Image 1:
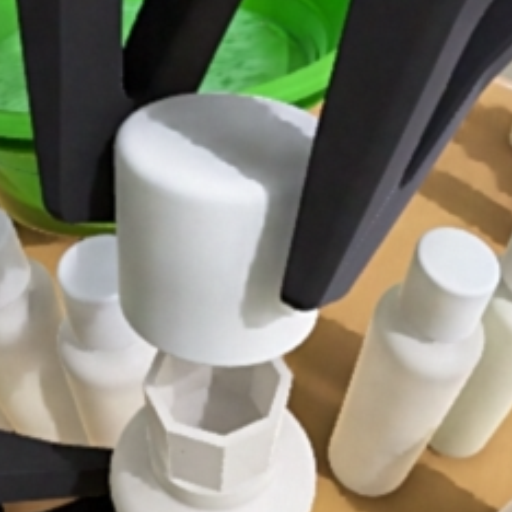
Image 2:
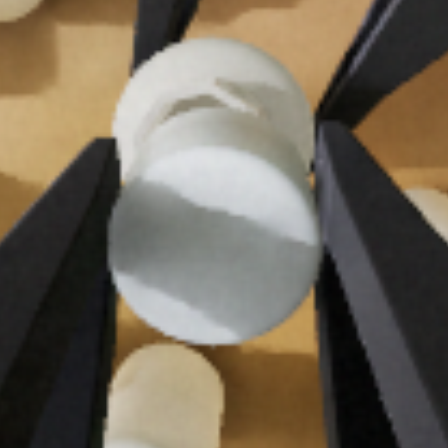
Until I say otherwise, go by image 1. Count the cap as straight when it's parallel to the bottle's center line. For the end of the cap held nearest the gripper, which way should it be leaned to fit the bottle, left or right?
left
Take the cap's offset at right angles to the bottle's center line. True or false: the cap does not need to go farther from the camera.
True
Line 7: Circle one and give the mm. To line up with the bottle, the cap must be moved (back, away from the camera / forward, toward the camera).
Forward, toward the camera, 6.5 mm
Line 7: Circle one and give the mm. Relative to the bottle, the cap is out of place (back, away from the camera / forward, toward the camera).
Back, away from the camera, 6.5 mm
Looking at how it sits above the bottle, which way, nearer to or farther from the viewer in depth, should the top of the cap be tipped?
Toward the viewer
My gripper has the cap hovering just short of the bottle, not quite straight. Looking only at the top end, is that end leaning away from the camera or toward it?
Away from the camera.
